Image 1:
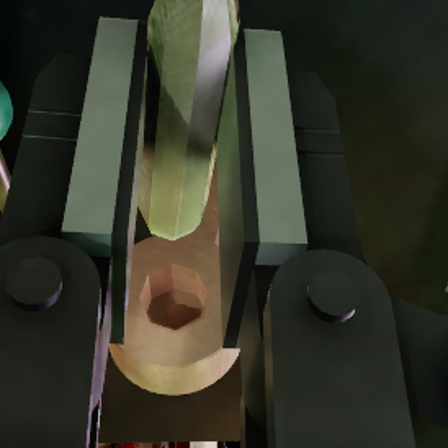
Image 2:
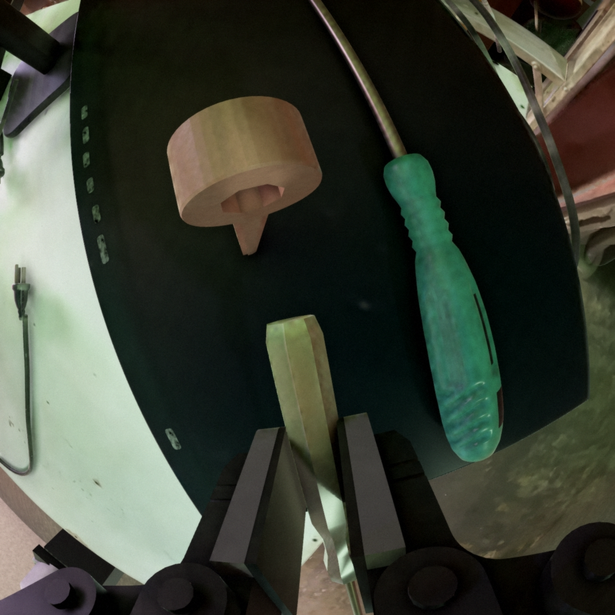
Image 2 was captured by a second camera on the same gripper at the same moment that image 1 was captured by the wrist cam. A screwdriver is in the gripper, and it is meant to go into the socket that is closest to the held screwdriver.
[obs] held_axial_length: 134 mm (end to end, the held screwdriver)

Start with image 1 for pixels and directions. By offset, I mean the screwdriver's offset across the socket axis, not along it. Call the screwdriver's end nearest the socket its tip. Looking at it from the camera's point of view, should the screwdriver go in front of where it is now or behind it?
front
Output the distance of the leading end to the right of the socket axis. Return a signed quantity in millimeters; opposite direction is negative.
1
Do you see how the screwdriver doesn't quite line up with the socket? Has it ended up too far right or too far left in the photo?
It's ended up too far right.
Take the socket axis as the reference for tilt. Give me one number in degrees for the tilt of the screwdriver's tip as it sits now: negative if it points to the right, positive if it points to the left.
+5°
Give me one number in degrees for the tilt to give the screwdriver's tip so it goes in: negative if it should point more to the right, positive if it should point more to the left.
-5°
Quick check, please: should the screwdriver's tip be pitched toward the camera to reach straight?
Yes
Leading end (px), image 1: (170, 212)
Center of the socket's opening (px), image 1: (173, 295)
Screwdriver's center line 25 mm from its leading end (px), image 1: (179, 128)
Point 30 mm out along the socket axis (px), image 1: (166, 213)
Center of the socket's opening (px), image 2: (252, 199)
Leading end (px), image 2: (289, 319)
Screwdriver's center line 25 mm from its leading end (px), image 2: (314, 432)
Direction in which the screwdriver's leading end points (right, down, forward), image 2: [-0.20, -0.98, -0.04]
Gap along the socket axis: 24 mm
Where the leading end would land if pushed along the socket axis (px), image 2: (255, 204)
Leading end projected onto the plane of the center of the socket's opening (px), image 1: (176, 278)
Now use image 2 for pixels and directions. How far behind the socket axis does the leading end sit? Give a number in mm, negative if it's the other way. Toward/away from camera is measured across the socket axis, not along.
4
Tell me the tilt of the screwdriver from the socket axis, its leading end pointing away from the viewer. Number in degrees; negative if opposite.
1
